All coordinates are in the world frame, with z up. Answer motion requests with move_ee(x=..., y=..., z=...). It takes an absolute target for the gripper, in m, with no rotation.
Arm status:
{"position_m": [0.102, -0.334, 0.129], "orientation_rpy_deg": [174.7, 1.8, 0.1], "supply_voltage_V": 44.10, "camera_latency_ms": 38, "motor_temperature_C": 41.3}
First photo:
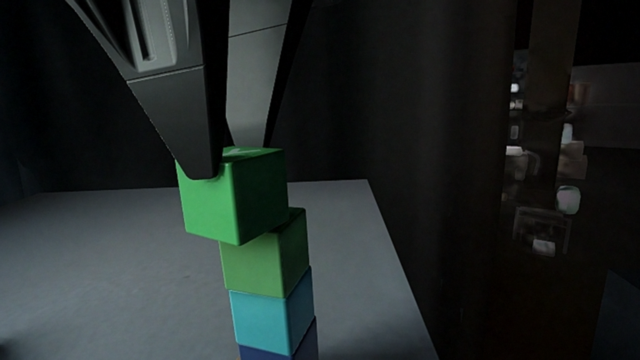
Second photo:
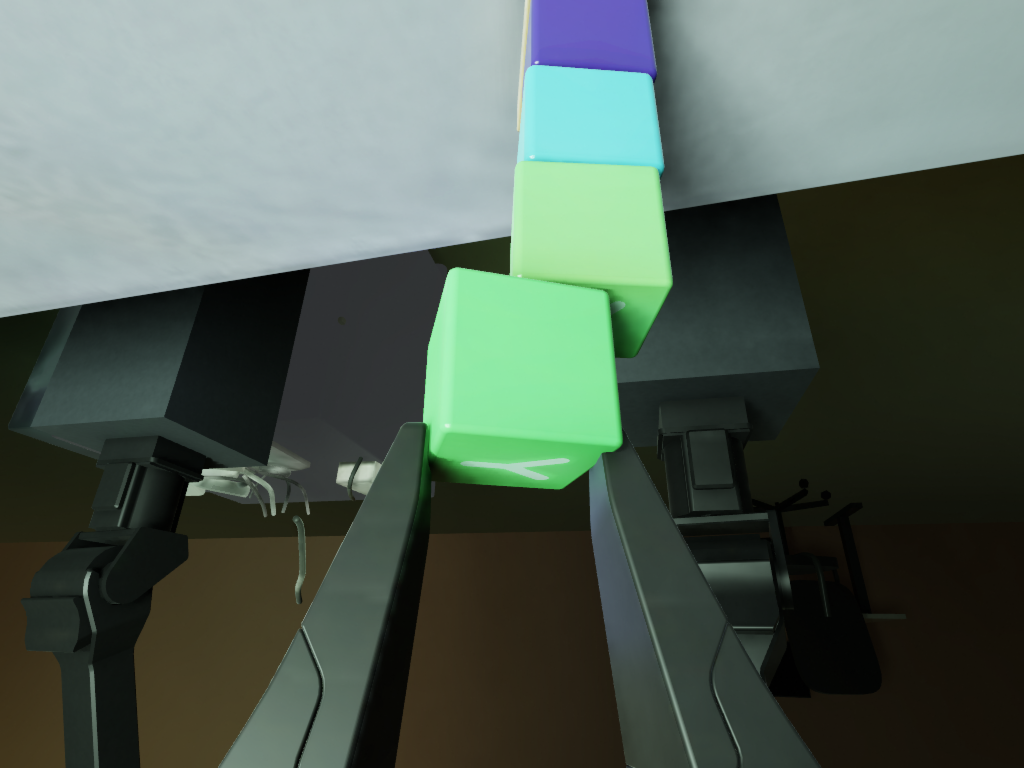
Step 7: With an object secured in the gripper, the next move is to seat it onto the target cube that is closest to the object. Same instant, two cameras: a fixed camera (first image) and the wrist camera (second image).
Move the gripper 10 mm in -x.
move_ee(x=0.092, y=-0.334, z=0.129)
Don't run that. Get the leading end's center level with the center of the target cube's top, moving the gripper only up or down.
move_ee(x=0.102, y=-0.334, z=0.128)
